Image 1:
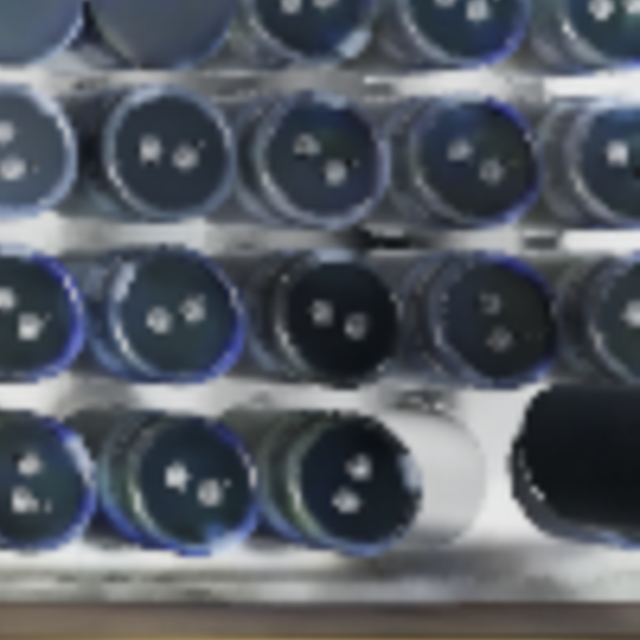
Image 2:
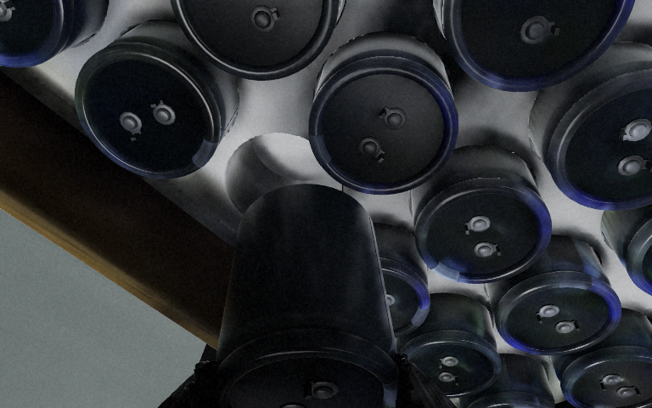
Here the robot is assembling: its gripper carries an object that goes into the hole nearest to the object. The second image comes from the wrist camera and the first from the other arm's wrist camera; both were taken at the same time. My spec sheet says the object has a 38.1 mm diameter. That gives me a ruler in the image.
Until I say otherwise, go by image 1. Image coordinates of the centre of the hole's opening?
(420, 473)

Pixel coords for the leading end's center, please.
(573, 455)

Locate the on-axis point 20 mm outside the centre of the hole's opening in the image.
(518, 486)

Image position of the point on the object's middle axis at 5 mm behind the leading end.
(602, 456)

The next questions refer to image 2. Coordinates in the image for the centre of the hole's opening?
(283, 186)

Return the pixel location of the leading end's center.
(306, 236)

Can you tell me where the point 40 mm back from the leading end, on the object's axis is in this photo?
(307, 361)

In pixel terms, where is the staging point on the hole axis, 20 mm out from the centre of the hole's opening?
(271, 224)

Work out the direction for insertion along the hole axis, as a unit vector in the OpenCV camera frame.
[0.10, -0.59, 0.80]

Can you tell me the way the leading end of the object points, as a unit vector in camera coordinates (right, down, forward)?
[-0.04, -0.61, 0.79]

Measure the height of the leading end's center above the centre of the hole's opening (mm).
26.3 mm

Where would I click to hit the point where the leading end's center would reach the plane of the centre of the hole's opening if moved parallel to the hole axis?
(317, 185)

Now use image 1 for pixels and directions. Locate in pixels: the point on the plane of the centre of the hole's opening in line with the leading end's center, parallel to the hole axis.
(441, 440)

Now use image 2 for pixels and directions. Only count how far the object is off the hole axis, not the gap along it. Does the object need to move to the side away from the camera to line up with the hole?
Yes

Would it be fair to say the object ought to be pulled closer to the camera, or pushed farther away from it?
pushed

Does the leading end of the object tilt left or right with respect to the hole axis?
left
